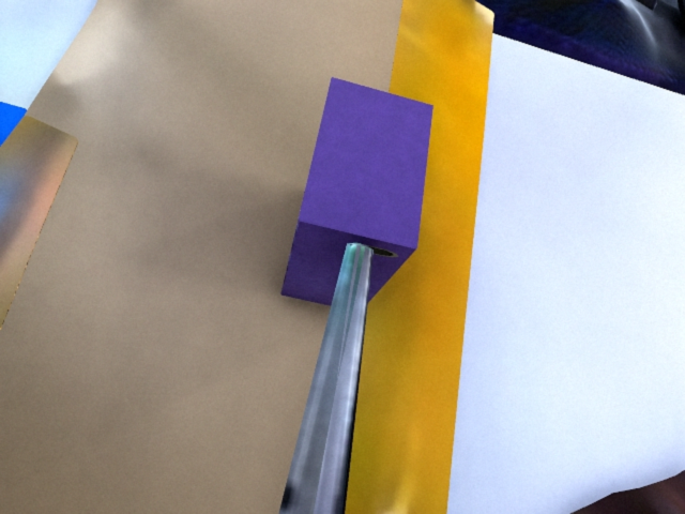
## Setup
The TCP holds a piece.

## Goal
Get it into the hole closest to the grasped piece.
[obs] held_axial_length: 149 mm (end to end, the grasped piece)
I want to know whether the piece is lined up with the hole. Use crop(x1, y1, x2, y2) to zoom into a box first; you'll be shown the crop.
crop(260, 190, 450, 380)
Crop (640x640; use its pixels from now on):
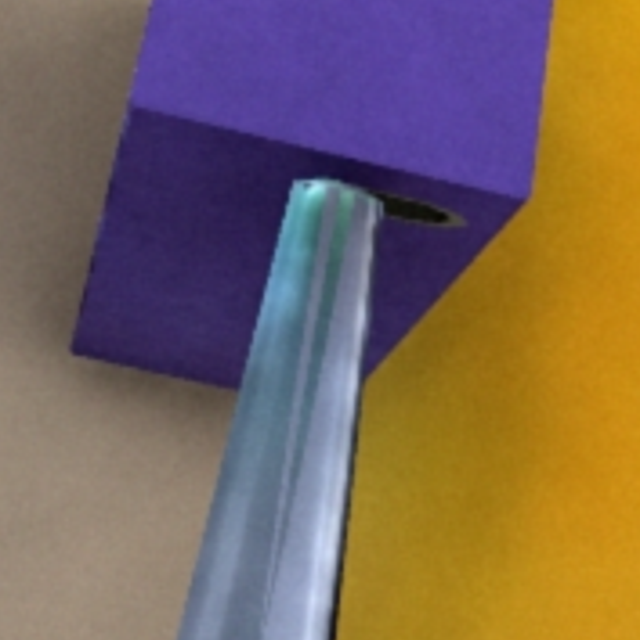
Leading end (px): (339, 184)
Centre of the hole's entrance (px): (383, 204)
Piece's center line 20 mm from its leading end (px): (299, 408)
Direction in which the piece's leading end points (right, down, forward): [0.18, -0.90, 0.40]
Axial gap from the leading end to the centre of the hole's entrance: 1.8 mm
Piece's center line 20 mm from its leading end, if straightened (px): (302, 409)
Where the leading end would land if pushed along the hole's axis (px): (343, 166)
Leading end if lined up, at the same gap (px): (380, 222)

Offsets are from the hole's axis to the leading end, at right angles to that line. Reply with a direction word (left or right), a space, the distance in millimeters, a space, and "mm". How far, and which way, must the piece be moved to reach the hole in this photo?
right 4.0 mm

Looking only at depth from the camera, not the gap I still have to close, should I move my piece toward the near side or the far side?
Toward the far side.
